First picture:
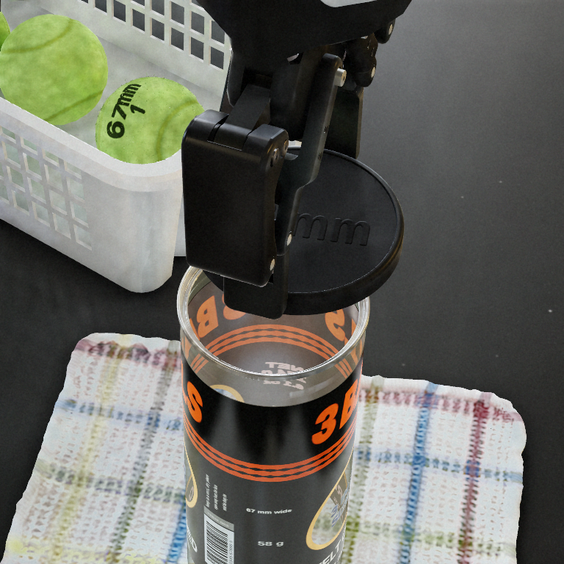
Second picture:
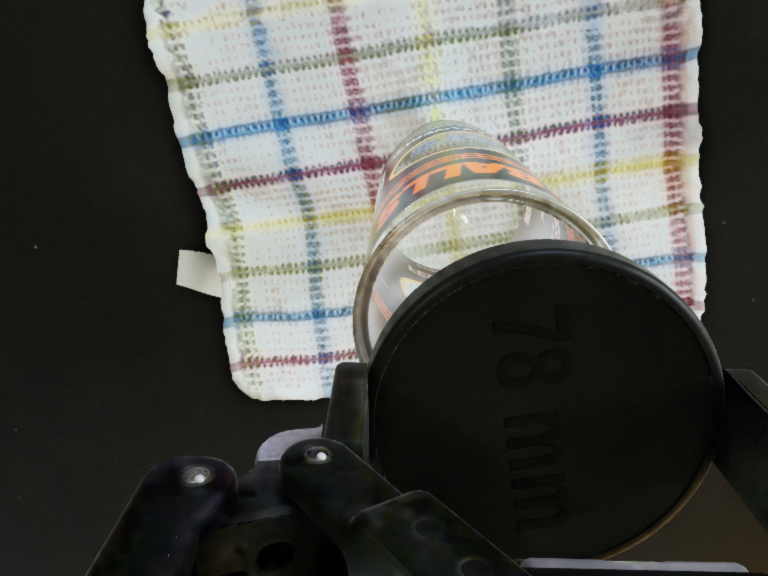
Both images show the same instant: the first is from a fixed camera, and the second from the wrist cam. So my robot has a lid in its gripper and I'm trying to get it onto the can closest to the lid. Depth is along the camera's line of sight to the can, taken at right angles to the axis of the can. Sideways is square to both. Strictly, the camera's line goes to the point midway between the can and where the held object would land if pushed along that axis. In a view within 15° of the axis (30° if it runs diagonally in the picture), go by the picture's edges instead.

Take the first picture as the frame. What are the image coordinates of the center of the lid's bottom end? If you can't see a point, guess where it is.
(297, 235)

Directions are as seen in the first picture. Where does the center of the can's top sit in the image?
(273, 300)

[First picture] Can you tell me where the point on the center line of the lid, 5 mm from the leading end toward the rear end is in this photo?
(297, 226)

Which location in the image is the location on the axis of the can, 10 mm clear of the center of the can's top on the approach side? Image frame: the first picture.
(274, 283)

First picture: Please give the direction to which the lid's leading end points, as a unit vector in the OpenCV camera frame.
[-0.02, 0.66, 0.75]

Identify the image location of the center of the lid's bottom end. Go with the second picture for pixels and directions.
(534, 405)

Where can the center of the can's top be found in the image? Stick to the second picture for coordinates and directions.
(490, 325)

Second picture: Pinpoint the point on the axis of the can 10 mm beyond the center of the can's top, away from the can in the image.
(494, 340)

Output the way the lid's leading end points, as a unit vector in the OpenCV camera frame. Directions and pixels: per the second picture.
[0.02, -0.32, 0.95]

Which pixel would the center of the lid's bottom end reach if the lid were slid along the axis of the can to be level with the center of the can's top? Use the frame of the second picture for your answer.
(512, 347)

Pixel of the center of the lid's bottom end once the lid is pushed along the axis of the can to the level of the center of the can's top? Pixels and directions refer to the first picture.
(294, 293)

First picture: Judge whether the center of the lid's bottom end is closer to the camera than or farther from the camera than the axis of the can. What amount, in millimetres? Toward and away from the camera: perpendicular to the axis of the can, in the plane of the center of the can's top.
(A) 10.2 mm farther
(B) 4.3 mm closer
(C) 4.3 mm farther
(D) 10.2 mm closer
C

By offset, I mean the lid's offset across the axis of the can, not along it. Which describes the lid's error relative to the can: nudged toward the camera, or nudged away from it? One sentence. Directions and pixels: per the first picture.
It's nudged away from the camera.

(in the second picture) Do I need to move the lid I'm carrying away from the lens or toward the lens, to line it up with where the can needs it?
I need to move it toward the lens.

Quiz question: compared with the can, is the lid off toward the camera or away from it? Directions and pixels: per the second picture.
Away from it
